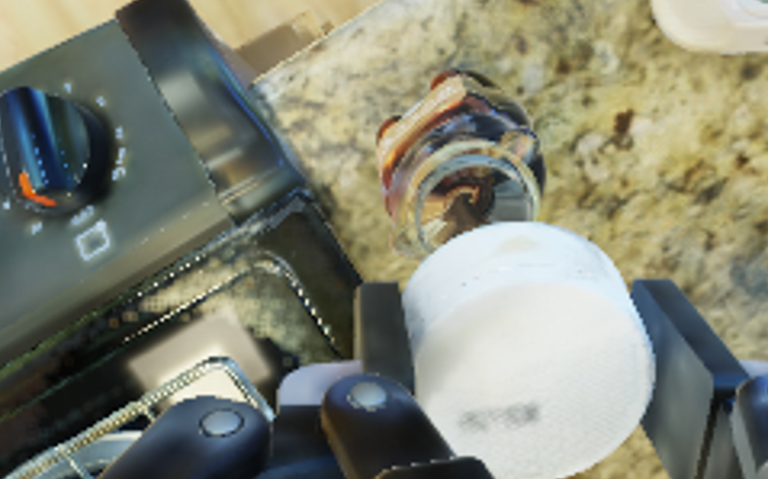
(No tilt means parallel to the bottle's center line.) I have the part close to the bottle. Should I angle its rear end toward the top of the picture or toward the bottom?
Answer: Top
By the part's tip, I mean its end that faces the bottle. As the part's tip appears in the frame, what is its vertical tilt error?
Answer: Tip tilted up
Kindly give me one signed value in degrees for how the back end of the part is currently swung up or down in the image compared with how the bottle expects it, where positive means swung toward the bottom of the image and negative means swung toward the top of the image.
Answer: +11°
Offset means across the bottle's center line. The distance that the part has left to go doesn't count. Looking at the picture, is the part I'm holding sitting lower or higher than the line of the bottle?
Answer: higher
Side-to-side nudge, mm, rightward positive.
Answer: 4.0 mm
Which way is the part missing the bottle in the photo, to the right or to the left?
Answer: It's missing it to the left.
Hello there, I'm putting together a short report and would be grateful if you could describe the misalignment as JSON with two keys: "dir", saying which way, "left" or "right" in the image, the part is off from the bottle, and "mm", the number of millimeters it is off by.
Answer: {"dir": "left", "mm": 4.0}
